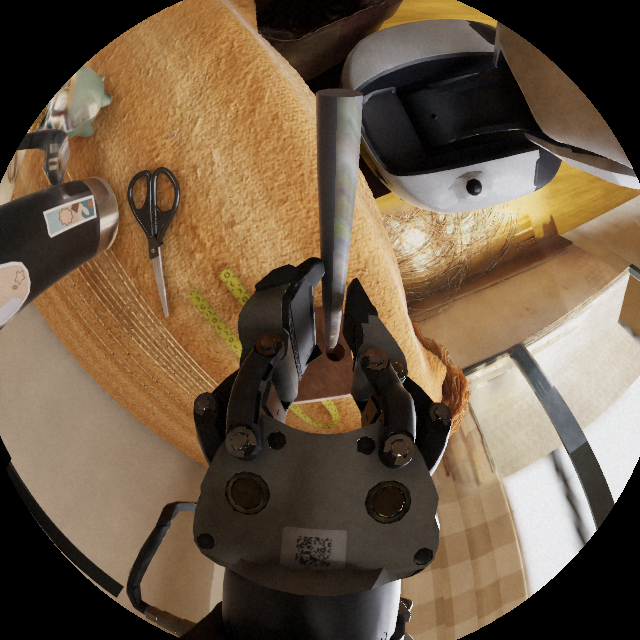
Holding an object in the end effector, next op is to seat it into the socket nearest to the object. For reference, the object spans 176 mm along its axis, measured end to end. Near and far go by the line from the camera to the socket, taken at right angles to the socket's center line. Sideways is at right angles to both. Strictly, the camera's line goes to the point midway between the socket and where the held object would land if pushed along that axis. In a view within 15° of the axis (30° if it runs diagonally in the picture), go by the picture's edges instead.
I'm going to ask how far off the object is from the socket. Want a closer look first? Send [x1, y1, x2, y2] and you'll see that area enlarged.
[280, 280, 380, 380]
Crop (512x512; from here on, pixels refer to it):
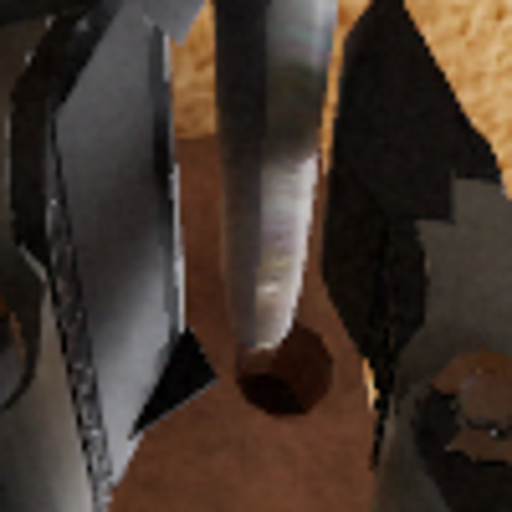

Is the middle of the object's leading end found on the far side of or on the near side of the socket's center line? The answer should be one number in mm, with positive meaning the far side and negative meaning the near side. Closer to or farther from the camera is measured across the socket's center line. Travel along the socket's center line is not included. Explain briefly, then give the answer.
Leading end at [260, 320], socket at [283, 367]
Gap along the axis ≈ 1.0 mm
Pushed straight in, it lands at [259, 322]
Its miss has a component of 33.6 px to the far side
Scale that way ≈ 5.89 px/mm
Offset = 33.6 / 5.89 = 5.7 mm
Final answer: 5.7
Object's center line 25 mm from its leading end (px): [263, 265]
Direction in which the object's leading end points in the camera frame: [0.03, 0.40, 0.92]
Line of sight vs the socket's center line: 16°
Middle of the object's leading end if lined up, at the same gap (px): [284, 366]
